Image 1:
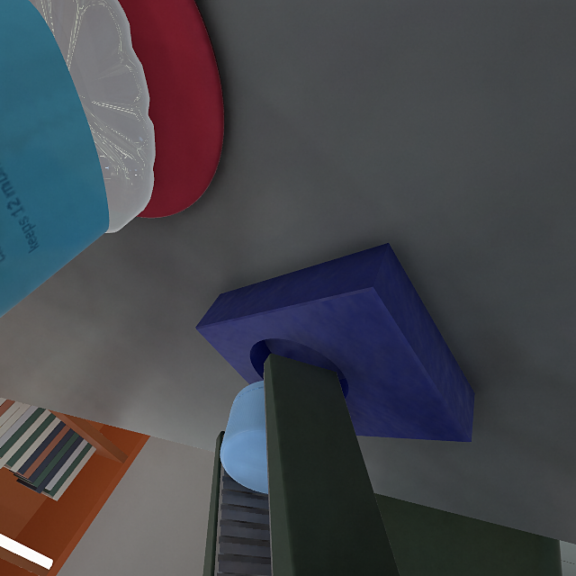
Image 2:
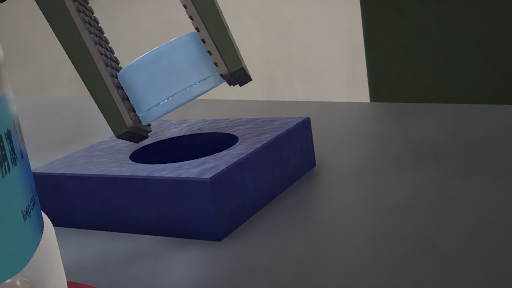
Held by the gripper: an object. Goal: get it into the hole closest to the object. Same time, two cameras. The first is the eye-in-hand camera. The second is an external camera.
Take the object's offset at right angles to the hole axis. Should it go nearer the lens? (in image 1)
Yes
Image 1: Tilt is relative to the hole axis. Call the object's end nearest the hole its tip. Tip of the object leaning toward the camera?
No
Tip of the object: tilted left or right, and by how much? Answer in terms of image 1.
Left by 12°
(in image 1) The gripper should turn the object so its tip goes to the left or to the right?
So the tip goes to the right.
